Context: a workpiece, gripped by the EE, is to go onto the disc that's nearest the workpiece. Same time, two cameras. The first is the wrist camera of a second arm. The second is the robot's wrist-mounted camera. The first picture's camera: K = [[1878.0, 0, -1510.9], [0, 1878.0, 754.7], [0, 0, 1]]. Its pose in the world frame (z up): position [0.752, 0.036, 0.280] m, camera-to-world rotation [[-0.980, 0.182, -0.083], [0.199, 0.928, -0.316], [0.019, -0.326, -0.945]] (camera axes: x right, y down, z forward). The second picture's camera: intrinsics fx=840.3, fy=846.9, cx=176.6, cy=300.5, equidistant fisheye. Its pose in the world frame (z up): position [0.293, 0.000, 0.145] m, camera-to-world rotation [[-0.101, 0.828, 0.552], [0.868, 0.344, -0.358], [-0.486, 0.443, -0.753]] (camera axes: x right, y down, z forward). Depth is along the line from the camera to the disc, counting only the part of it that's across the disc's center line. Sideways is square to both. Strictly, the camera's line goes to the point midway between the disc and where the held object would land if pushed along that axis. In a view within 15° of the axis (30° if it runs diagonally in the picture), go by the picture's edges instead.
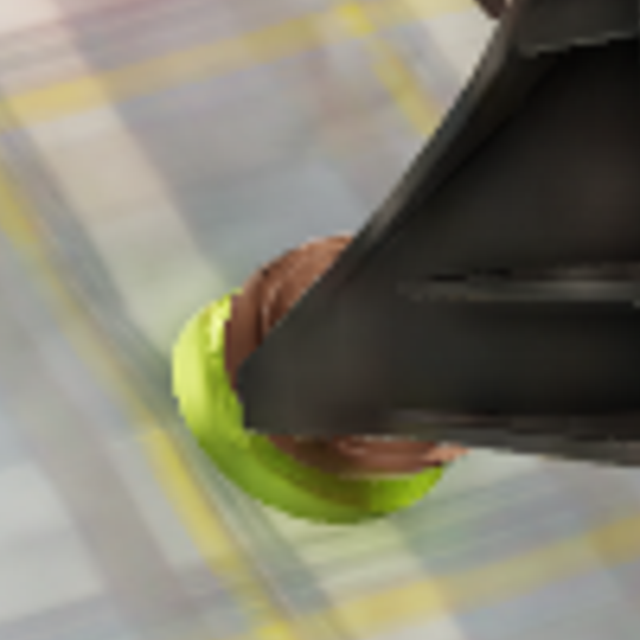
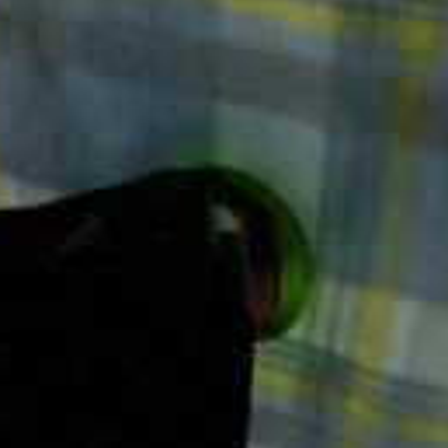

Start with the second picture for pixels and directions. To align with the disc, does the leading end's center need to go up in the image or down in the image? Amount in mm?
3.0 mm down
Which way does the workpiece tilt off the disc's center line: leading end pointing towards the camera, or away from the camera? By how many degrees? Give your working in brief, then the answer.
If it were straight, the workpiece would be seen about 39° from end-on
It's seen about 35° from end-on
Its tail end leans 39 - 35 = 4° towards the camera, so its leading end points away from the camera
Final answer: 4° away
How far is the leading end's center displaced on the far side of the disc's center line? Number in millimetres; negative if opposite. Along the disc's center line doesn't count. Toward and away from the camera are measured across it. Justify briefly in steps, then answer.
The second picture: leading end at (191,264), disc at (210,264)
The first picture: leading end at (348,363), disc at (326,391)
Let g be the gap along the axis, d the offset away from the second picture's camera, and s the offset downward in the second picture
s ≈ -3.0 mm
In the second picture it looks 3.3 mm out along the axis: 0.61 g + 0.79 d + 0.01 s = 3.3
In the first picture it looks 4.7 mm out along the axis: 0.79 g - 0.4 d - 0.47 s = 4.7
Solving: g = 4.5 mm, d = 0.7 mm
Final answer: +0.7
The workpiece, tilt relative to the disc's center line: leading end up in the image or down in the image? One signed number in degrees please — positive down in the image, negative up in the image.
-7
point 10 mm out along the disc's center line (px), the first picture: (380,362)
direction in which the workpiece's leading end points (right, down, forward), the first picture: [-0.04, 0.19, 0.98]
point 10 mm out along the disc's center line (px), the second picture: (190,283)
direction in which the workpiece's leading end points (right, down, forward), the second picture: [0.36, -0.49, 0.80]
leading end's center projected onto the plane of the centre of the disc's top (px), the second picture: (200,256)
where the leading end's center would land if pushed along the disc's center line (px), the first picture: (323,376)
